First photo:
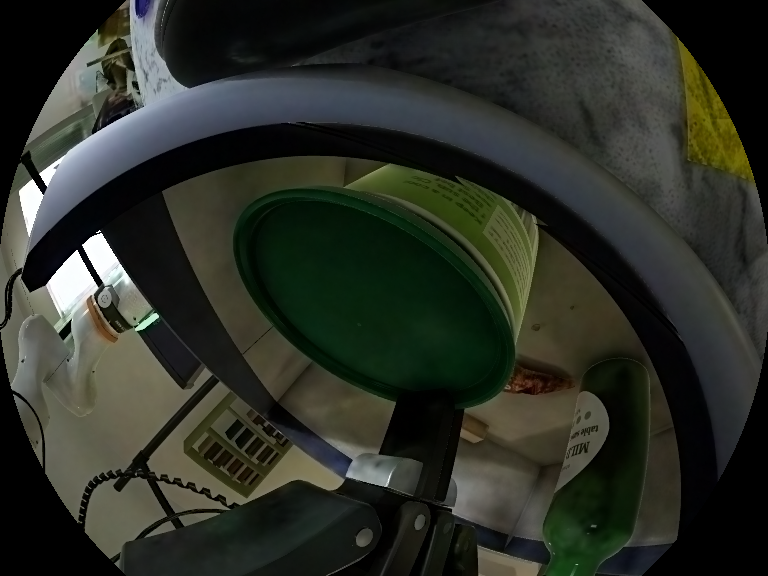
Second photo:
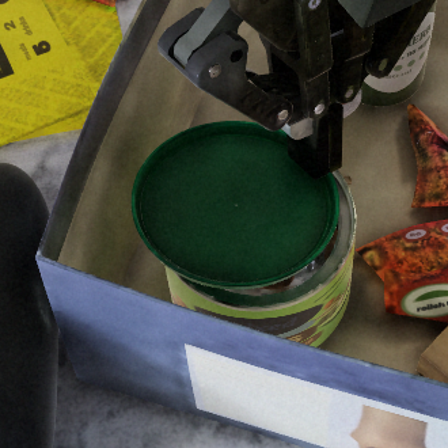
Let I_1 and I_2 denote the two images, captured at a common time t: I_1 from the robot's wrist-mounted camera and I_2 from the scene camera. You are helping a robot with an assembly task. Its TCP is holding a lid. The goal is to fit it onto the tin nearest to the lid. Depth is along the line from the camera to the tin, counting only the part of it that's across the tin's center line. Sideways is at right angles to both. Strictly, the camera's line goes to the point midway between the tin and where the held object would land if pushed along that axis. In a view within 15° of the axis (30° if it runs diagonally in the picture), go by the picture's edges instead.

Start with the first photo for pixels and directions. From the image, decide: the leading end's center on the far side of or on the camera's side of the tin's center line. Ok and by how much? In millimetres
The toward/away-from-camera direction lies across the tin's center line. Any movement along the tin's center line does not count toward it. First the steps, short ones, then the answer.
The first photo: leading end at (361, 321), tin at (382, 319)
The second photo: leading end at (235, 206), tin at (257, 217)
Let g be the gap along the axis, d the offset away from the first photo's camera, and s the offset to the right in the first photo
s ≈ -4.7 mm
In the first photo it looks 4.5 mm out along the axis: 0.85 g + 0.52 d + 0.02 s = 4.5
In the second photo it looks -8.9 mm across the axis (right is positive): 0.84 d + 0.54 s = -8.9
Solving: g = 10.0 mm, d = -7.6 mm
Answer: camera's side, 7.6 mm
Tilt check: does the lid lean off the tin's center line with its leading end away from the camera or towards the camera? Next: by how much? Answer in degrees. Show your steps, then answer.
If it were straight, the lid would be seen about 62° from end-on
It's seen about 62° from end-on
Its rear end leans 62 - 62 = 0°
Answer: 0°
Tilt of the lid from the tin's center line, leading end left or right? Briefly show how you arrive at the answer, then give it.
Leading end at (361, 321)
10 mm back along its center line: (344, 348)
If it were straight, that would be at (340, 345)
The difference has a component of 5.2 px right
At about 3.67 px/mm, that's 5.2 / 3.67 = 1.4 mm
Its rear end leans asin(1.4 / 10) = 8° that way, so its leading end points left
Answer: left
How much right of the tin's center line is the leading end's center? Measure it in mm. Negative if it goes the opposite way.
-4.7
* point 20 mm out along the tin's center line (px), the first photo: (346, 363)
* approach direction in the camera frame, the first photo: [0.53, -0.60, 0.60]
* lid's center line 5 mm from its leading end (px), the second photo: (236, 199)
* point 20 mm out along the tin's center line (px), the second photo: (256, 194)
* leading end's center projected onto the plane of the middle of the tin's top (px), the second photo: (236, 218)
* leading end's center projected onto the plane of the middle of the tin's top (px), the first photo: (379, 300)
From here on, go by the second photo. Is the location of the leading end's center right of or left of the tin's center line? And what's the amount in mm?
left, 8.9 mm
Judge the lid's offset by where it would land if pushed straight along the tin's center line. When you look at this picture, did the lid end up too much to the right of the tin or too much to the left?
left
